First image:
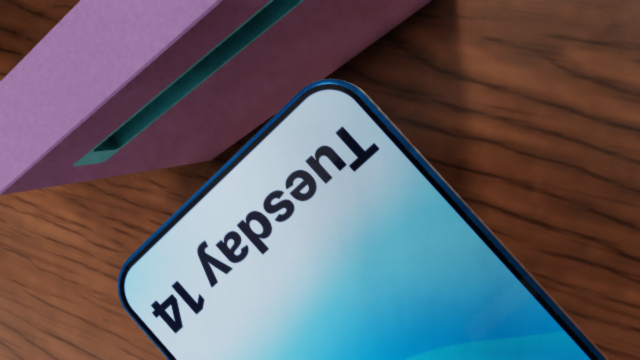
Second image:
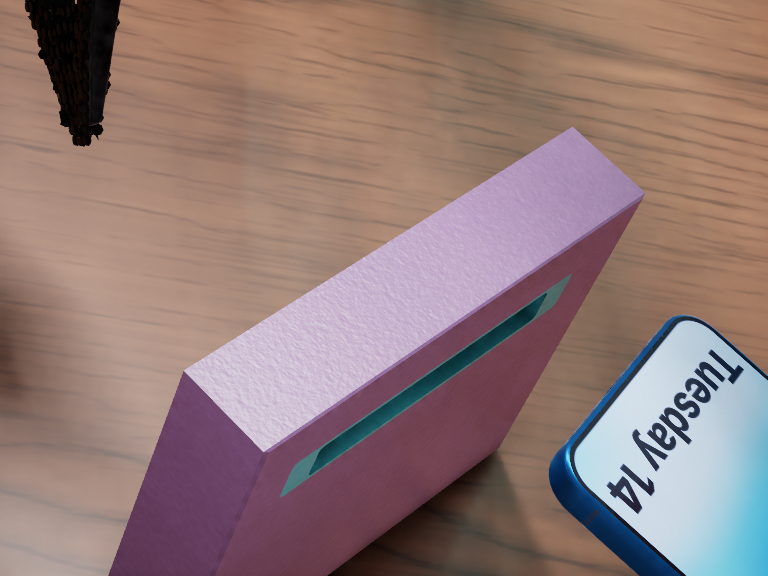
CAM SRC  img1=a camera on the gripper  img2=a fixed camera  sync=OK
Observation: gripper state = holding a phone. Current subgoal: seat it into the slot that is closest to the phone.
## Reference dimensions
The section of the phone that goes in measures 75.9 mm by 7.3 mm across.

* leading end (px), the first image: (214, 175)
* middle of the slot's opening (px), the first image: (191, 79)
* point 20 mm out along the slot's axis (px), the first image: (224, 139)
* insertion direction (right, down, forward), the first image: [-0.49, -0.86, 0.10]
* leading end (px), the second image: (612, 385)
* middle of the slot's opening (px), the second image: (433, 380)
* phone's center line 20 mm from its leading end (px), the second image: (680, 446)
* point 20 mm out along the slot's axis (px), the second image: (493, 439)
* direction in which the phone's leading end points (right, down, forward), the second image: [-0.74, -0.67, 0.07]
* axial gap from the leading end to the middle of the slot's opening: 34.0 mm
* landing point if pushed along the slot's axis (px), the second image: (503, 281)
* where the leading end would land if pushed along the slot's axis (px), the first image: (145, 50)

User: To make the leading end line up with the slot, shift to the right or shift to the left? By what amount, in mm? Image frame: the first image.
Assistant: right, 6.7 mm

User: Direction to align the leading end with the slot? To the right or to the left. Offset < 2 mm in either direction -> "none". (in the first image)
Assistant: right

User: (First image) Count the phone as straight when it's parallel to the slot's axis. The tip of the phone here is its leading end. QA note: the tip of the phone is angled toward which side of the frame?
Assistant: Left

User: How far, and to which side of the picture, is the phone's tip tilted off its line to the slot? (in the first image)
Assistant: 12° to the left

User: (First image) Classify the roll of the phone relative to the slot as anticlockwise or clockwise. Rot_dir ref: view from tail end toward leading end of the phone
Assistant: clockwise

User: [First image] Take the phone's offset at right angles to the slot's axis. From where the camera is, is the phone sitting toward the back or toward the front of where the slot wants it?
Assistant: front

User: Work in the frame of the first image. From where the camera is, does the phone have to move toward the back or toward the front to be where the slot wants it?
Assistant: back

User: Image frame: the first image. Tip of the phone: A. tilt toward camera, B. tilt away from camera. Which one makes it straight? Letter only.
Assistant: B

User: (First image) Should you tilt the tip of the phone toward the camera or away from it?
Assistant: away
